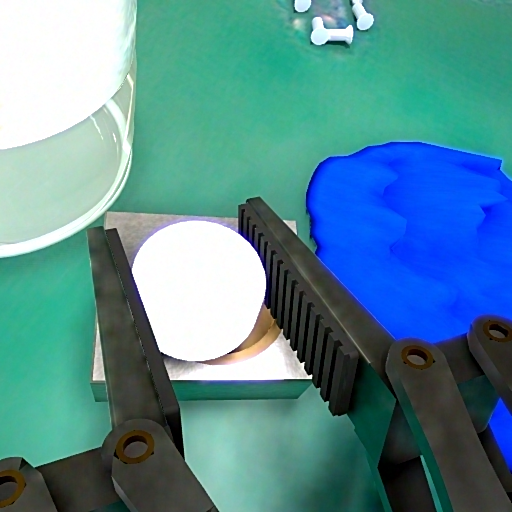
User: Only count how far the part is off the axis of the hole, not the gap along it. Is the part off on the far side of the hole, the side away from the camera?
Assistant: No
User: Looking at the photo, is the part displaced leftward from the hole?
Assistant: Yes
